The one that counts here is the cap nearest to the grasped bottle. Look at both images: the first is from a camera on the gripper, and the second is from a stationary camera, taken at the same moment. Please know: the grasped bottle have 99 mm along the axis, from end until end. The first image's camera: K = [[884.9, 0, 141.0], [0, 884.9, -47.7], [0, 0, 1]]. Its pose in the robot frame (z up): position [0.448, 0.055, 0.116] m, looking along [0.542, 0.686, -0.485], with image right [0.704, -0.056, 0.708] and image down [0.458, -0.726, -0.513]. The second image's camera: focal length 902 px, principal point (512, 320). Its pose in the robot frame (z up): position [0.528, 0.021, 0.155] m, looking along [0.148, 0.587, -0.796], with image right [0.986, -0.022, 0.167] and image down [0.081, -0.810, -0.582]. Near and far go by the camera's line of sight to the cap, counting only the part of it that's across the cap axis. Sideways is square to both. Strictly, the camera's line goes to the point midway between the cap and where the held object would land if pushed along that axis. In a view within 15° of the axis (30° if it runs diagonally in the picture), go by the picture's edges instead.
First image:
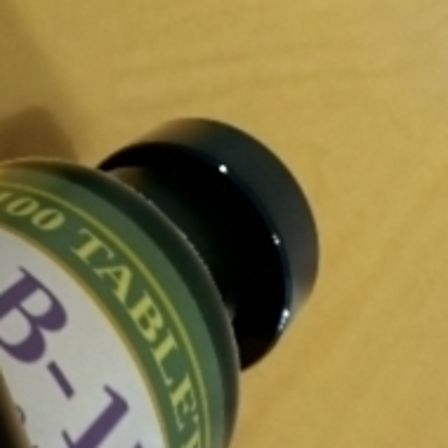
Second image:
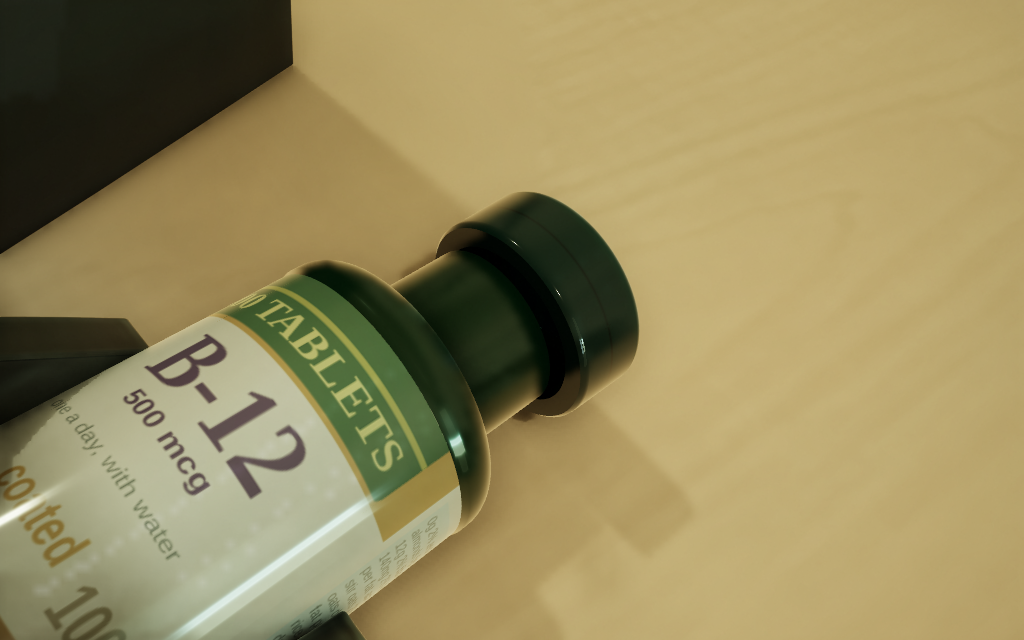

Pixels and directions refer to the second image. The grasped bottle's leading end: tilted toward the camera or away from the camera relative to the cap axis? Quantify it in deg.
1° away

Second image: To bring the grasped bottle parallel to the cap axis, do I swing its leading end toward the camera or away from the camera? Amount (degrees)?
1° toward

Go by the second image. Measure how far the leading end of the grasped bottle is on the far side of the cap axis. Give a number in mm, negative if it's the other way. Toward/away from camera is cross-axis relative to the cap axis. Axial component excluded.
3
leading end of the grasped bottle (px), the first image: (151, 259)
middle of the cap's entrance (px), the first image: (171, 263)
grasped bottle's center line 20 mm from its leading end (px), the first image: (84, 322)
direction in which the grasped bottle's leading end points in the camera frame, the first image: [0.48, -0.13, 0.87]
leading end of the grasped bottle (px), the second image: (488, 327)
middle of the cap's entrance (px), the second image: (503, 324)
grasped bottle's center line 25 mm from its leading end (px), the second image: (378, 398)
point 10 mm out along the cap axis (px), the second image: (460, 352)
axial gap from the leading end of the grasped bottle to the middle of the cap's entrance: 1 mm
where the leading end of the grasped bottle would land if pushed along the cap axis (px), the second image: (493, 324)
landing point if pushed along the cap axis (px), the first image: (154, 256)
